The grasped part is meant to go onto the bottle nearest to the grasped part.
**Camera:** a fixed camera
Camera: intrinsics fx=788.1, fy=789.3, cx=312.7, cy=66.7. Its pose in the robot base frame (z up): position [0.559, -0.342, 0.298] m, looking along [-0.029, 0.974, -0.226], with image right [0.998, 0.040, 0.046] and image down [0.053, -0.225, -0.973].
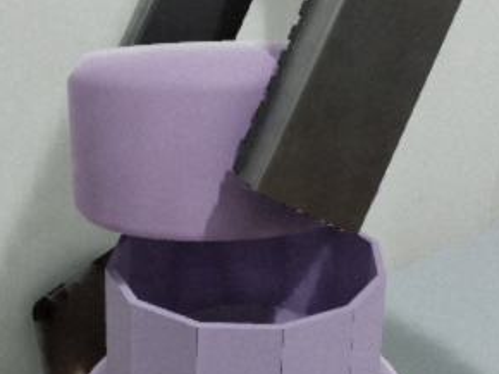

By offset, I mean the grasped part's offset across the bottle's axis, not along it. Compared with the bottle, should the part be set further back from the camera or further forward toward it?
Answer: Further forward

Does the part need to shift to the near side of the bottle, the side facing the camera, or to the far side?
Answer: near

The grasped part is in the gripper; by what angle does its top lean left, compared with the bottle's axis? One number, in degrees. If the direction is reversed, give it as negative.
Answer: 3

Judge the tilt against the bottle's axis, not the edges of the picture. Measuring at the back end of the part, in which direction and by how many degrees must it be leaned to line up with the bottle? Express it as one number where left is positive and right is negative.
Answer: -3°

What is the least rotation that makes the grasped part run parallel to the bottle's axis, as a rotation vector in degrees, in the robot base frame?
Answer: [7, 4, 0]

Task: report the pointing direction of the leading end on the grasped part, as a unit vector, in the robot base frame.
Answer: [0.07, -0.12, -0.99]

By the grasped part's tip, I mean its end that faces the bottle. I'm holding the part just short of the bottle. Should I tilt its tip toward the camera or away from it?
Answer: Away from the camera.

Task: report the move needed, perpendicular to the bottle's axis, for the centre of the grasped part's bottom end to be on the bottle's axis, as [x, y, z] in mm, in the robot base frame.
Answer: [4.4, -6.6, 0.0]

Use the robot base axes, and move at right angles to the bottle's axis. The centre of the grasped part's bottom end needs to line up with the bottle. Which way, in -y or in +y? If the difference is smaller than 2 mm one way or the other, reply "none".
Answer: -y

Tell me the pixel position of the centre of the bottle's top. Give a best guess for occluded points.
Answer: [248, 254]

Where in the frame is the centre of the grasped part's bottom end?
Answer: [230, 194]

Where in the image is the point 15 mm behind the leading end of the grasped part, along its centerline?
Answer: [228, 114]

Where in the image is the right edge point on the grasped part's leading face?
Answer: [378, 188]

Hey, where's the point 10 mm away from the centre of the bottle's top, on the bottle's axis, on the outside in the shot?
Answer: [250, 202]

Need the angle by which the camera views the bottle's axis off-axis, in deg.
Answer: 63

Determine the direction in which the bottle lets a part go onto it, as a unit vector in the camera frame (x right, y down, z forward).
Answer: [-0.05, 0.97, 0.23]

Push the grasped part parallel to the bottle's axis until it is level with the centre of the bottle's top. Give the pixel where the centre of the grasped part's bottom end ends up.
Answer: [229, 237]

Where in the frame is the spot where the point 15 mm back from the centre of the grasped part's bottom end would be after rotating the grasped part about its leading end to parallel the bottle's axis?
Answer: [232, 116]
